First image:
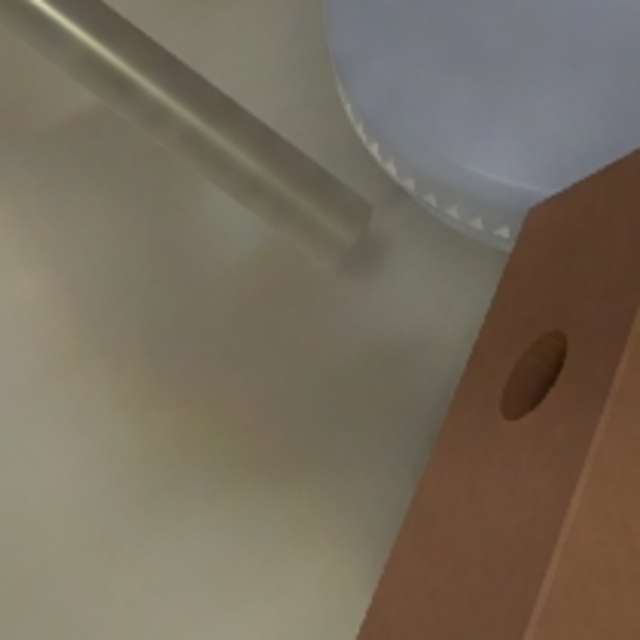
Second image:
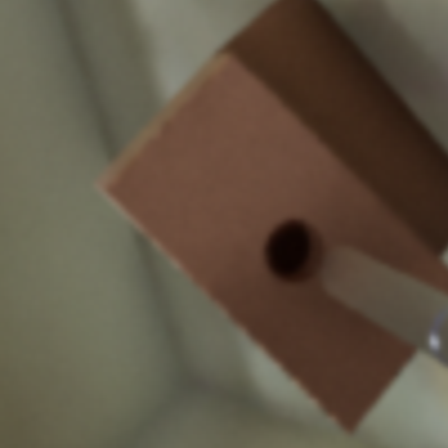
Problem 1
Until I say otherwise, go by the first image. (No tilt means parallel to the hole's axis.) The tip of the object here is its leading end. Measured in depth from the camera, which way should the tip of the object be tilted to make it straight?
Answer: Away from the camera
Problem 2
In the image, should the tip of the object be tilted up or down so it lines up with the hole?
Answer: up
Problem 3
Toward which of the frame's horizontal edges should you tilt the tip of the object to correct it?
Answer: Toward the top edge
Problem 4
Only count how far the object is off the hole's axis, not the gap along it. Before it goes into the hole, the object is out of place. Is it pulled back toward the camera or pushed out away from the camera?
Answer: Pushed out
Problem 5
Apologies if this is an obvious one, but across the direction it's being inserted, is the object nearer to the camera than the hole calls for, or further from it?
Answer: further
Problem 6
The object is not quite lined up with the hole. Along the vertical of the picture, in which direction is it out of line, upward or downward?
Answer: Upward
